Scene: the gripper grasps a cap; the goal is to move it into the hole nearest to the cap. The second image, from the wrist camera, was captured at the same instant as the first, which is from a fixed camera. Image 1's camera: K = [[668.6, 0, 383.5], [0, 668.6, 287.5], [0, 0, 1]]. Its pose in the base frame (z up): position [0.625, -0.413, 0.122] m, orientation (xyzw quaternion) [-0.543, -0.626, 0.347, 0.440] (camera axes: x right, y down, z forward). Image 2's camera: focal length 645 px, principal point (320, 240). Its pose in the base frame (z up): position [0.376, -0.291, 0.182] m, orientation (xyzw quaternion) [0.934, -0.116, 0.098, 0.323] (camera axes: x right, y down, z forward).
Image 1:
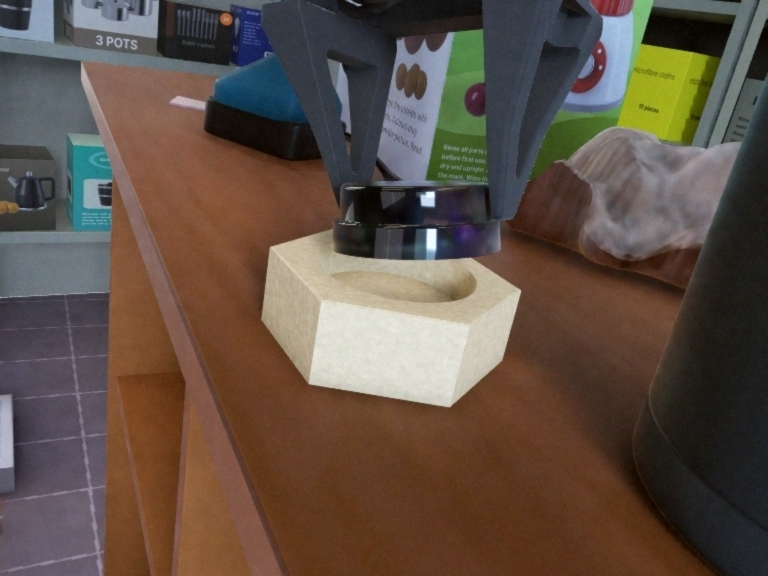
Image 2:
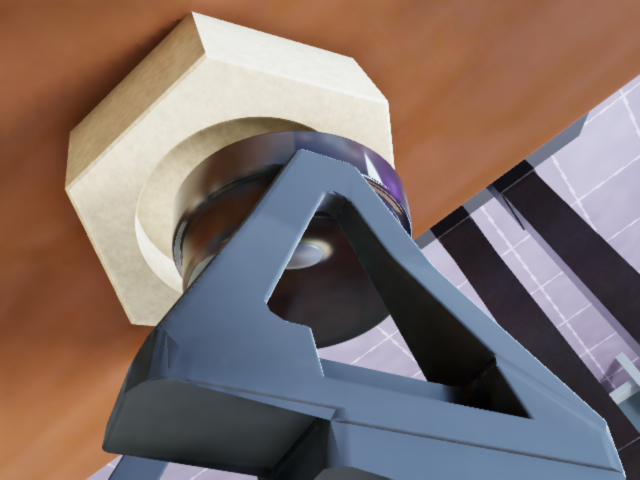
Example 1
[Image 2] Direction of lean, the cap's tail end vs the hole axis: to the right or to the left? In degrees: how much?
12° left
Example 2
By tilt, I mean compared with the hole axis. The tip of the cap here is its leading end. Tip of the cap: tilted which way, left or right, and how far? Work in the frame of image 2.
12° to the right
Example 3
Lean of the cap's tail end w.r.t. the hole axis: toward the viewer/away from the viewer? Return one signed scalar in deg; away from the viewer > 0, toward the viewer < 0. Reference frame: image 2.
10
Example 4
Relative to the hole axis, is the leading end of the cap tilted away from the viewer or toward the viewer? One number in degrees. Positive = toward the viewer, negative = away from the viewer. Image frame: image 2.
10
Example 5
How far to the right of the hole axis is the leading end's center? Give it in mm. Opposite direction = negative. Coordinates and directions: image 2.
9.9
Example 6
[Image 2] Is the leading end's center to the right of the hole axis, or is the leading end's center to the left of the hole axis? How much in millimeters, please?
9.9 mm right
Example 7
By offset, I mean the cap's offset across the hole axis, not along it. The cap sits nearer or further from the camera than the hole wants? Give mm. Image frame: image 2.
Nearer, 4.1 mm.
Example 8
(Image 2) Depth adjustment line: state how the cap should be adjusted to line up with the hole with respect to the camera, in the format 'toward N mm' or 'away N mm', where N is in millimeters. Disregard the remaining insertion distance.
away 4.1 mm
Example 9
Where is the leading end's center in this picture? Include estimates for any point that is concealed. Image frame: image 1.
(415, 247)
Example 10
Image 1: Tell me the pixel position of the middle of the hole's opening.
(396, 267)
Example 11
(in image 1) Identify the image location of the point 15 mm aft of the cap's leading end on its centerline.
(415, 207)
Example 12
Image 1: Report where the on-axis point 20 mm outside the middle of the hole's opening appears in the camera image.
(406, 219)
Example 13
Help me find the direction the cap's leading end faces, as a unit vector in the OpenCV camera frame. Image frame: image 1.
[0.00, 0.98, 0.19]
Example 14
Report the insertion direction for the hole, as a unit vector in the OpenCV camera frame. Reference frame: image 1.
[-0.17, 0.91, 0.37]
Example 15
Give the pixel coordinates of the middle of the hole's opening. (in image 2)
(252, 220)
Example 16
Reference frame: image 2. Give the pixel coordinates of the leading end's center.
(291, 222)
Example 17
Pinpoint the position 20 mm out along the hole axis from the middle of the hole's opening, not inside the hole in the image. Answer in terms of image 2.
(265, 263)
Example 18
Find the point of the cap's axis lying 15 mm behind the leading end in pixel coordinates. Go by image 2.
(295, 266)
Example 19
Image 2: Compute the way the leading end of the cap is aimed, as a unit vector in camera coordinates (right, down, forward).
[-0.10, -0.75, 0.65]
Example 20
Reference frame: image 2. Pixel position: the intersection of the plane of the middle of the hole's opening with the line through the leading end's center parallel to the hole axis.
(281, 197)
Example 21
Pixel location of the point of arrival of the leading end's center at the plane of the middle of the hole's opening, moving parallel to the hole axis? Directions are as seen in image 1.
(409, 278)
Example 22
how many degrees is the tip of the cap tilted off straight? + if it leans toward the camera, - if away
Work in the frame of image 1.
+10°
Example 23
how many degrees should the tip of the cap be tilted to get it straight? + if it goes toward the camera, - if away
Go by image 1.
-10°
